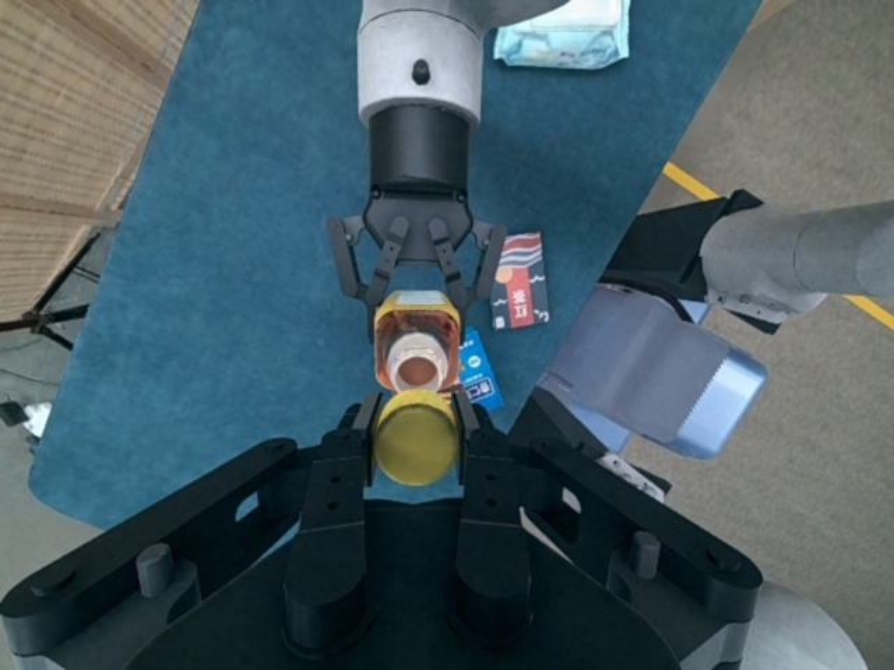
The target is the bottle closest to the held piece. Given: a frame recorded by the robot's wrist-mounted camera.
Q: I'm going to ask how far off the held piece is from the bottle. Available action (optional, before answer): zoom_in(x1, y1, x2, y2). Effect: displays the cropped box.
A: zoom_in(330, 310, 510, 490)
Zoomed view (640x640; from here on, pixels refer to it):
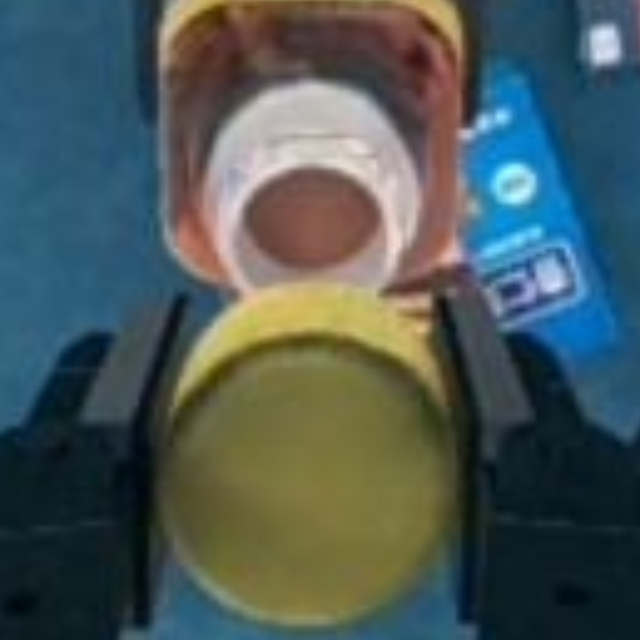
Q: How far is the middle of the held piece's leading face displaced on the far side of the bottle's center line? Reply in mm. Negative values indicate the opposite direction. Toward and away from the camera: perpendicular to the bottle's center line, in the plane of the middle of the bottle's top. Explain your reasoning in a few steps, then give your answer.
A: Leading end at [310, 407], bottle at [311, 240]
Gap along the axis ≈ 32.2 mm
Pushed straight on, it lands at [312, 305]
Its miss has a component of 64.5 px to the far side
Scale that way ≈ 6.76 px/mm
Offset = 64.5 / 6.76 = 9.5 mm
Final answer: 9.5
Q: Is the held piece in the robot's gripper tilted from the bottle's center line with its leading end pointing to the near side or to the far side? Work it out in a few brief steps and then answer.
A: If it were straight, the held piece would be seen about 26° from end-on
It's seen about 22° from end-on
Its back end leans 26 - 22 = 4° to the near side, so its leading end points to the far side
Final answer: Far side
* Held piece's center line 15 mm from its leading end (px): [309, 462]
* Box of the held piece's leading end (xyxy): [176, 278, 443, 532]
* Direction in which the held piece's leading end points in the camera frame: [-0.07, -0.14, 0.99]
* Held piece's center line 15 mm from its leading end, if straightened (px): [310, 471]
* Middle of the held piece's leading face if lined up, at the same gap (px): [310, 330]
